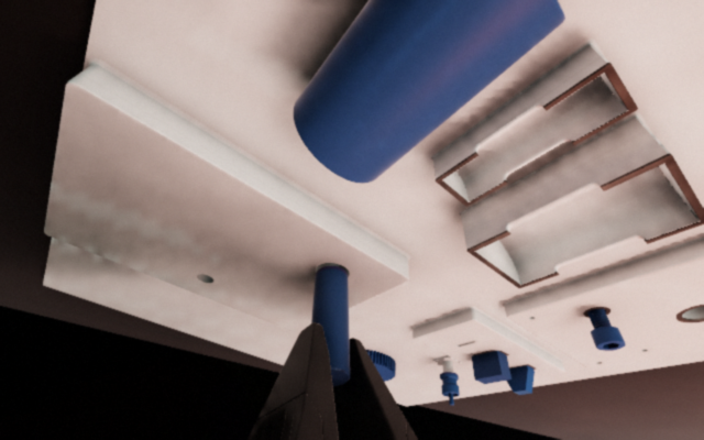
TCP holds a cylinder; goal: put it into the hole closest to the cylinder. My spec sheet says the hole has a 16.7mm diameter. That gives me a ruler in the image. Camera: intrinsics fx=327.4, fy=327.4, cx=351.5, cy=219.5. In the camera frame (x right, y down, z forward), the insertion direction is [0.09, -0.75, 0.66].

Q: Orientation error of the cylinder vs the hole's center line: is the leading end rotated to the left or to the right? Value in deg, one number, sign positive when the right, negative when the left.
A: -6
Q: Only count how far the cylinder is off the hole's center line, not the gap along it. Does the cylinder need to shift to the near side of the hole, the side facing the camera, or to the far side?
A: far
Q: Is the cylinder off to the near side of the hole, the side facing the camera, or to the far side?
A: near
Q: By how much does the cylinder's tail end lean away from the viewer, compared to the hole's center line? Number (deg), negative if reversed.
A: -8
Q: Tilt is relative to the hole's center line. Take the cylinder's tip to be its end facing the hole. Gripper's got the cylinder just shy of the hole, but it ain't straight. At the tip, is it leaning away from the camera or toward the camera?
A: Away
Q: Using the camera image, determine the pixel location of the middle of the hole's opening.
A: (332, 272)
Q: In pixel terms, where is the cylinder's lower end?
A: (331, 275)
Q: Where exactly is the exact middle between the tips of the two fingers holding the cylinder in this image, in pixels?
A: (333, 335)
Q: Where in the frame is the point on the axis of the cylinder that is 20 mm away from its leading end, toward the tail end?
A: (330, 311)
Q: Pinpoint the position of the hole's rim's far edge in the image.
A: (331, 281)
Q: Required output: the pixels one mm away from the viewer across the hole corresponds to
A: 1.1
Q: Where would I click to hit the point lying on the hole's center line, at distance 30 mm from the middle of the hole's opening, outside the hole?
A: (323, 331)
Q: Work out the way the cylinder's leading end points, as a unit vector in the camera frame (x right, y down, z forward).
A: [-0.03, -0.66, 0.75]
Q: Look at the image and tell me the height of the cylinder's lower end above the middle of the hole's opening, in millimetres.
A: 3 mm
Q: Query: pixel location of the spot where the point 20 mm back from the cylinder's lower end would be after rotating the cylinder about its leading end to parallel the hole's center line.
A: (325, 314)
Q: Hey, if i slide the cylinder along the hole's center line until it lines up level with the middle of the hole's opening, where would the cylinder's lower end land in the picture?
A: (332, 270)
